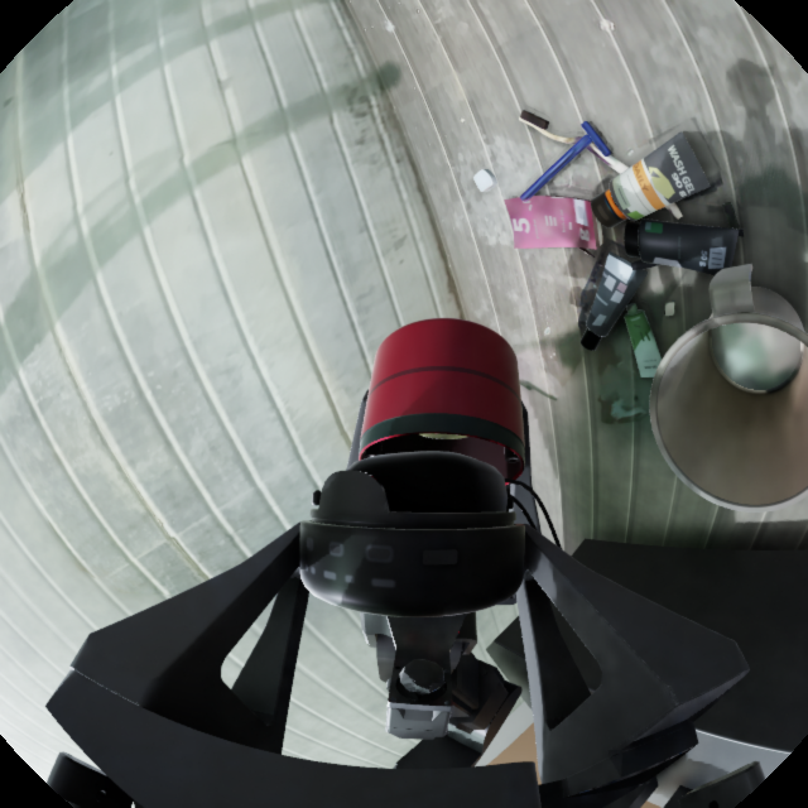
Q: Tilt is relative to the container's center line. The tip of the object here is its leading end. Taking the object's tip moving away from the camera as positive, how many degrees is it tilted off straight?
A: -14°
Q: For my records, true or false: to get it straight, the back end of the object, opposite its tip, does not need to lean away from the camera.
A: True
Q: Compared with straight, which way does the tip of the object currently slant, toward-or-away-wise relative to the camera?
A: Toward the camera
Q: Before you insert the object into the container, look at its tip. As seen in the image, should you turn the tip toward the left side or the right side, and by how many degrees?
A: The right side, 3 degrees
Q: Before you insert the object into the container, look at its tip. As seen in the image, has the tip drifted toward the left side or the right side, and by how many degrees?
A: The left side, 3 degrees
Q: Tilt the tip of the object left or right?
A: Right
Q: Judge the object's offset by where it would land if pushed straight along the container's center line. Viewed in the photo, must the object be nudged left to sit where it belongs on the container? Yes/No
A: No
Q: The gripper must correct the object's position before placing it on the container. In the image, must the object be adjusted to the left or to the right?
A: To the right
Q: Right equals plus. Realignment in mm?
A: 5.4 mm
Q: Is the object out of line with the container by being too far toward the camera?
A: Yes
